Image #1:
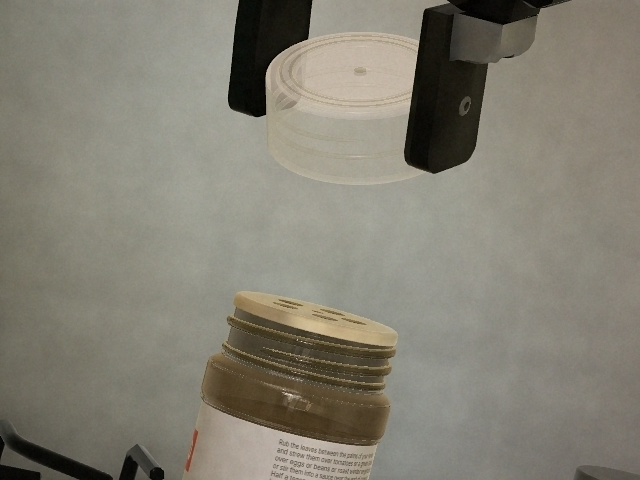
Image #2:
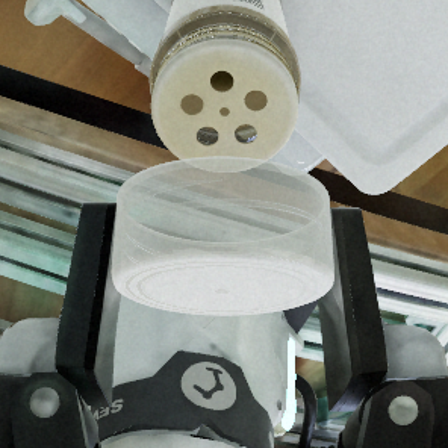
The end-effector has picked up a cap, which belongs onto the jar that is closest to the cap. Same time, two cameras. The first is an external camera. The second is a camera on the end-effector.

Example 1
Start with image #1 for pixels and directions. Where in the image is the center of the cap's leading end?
(360, 140)
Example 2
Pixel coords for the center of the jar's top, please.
(317, 311)
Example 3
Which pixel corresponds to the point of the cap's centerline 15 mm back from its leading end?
(360, 82)
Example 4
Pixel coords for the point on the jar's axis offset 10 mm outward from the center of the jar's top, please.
(328, 270)
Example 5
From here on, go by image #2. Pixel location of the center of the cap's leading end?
(222, 206)
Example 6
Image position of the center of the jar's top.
(224, 112)
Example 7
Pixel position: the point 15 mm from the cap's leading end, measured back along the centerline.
(222, 275)
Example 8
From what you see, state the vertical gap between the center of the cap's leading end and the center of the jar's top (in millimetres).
41 mm
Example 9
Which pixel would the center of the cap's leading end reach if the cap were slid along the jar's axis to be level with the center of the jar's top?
(223, 112)
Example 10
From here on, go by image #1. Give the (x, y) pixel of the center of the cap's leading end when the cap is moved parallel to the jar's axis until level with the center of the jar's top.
(316, 311)
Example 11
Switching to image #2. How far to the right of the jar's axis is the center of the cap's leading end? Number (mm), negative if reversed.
0
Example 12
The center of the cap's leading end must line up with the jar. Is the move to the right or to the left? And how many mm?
0 mm
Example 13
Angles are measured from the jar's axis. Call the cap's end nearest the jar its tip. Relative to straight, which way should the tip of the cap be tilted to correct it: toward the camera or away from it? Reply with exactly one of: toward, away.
away
